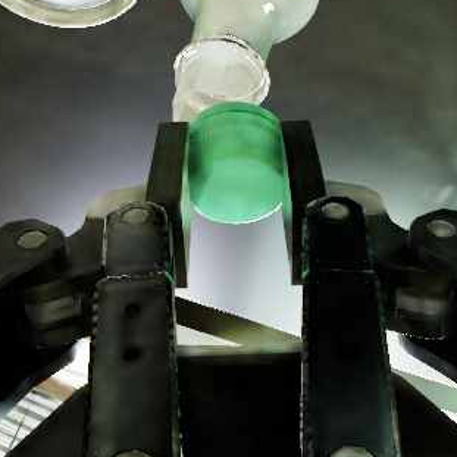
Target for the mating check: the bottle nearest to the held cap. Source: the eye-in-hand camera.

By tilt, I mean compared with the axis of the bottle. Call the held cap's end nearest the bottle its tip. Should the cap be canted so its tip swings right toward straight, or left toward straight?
Right
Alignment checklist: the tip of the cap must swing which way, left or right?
right
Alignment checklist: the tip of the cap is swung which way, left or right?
left
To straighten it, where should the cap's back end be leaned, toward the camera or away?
It should be leaned away from the camera.
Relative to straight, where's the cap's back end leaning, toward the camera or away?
It's leaning toward the camera.
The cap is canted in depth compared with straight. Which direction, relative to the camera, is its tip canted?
Away from the camera
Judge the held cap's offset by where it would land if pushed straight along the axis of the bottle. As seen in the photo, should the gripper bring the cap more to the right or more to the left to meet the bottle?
It should bring it more to the left.
